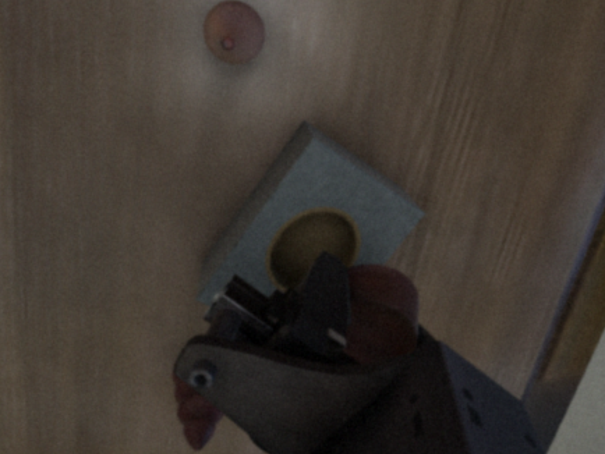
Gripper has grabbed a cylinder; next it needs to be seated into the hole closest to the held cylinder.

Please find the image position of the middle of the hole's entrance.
[313, 253]

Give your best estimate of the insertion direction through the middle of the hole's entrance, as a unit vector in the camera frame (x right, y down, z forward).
[-0.19, -0.35, 0.92]

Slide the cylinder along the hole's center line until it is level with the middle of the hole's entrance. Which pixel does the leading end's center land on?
[346, 252]

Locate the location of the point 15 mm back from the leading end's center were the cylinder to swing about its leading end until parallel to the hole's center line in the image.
[379, 330]

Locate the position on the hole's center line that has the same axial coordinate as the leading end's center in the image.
[328, 305]

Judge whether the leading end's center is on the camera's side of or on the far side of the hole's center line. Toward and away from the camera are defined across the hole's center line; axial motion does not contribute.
far side

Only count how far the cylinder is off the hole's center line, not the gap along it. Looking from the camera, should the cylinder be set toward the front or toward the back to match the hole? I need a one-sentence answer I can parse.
It should be set toward the front.

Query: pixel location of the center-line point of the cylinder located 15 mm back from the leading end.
[361, 335]

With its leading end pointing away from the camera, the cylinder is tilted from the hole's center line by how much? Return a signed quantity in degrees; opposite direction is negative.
-2.3

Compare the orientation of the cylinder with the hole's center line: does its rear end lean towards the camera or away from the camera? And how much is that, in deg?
away, 2.3°

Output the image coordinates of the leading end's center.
[367, 303]

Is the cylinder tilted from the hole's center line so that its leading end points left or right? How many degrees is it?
right, 24.1°
